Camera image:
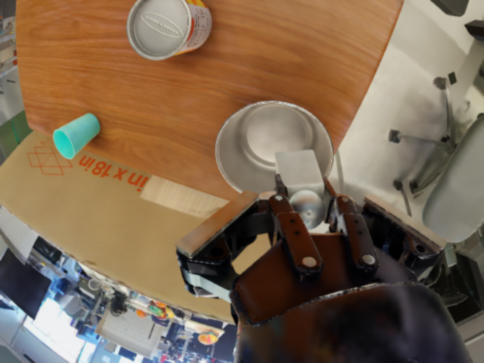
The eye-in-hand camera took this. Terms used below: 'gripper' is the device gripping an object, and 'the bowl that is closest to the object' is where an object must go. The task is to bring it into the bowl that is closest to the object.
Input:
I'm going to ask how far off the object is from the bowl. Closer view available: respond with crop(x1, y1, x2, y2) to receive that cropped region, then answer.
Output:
crop(170, 20, 430, 280)
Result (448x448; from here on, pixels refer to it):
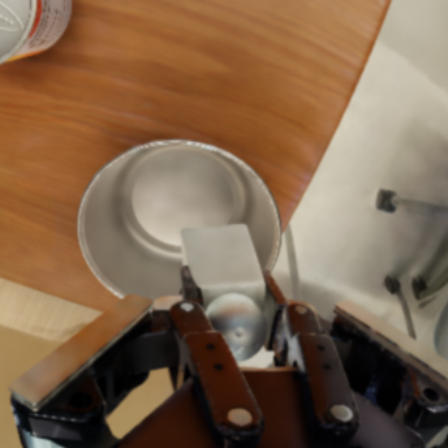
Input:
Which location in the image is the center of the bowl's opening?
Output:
(177, 241)
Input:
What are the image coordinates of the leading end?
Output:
(214, 255)
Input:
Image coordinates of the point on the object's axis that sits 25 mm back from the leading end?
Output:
(220, 278)
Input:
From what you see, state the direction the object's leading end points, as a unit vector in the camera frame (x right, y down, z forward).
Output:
[0.09, -0.49, 0.87]
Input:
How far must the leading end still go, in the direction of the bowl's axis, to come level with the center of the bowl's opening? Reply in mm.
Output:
11.5 mm
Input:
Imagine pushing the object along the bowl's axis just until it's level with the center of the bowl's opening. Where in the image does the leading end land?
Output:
(214, 244)
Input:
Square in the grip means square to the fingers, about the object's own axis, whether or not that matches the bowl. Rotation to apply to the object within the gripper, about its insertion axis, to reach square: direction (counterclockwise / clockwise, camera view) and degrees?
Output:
clockwise, 8°
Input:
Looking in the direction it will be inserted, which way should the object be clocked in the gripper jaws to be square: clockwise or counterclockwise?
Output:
Clockwise
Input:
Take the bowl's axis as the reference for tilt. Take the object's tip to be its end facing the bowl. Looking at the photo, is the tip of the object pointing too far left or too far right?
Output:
It's pointing too far left.
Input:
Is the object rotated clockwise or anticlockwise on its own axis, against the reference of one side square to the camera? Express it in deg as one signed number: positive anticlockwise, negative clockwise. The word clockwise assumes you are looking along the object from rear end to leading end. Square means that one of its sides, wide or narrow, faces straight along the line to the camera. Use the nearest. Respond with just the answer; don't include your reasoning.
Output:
-13
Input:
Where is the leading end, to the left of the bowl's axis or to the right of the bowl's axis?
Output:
right
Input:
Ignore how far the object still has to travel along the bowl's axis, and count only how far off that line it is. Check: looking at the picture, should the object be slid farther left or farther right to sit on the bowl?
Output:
Farther left
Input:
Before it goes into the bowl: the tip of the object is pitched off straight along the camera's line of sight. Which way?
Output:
Away from the lens
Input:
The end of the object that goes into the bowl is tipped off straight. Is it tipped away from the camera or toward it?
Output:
away
